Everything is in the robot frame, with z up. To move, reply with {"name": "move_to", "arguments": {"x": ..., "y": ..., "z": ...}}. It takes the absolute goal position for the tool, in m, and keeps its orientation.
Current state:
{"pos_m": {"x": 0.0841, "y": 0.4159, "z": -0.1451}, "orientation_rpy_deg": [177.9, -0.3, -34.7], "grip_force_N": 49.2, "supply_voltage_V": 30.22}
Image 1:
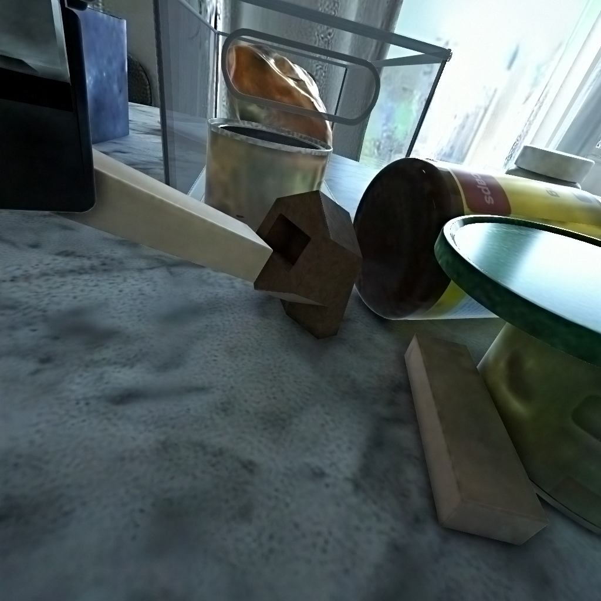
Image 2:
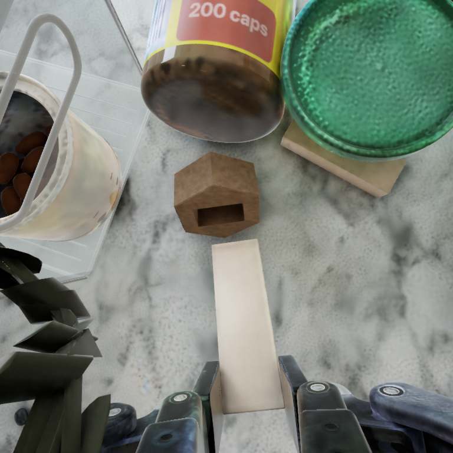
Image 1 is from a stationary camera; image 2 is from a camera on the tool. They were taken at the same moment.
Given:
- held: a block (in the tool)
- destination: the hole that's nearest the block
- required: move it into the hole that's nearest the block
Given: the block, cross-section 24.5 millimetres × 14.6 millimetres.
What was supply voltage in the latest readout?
30.22 V
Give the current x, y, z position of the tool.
{"x": 0.0841, "y": 0.4159, "z": -0.1451}
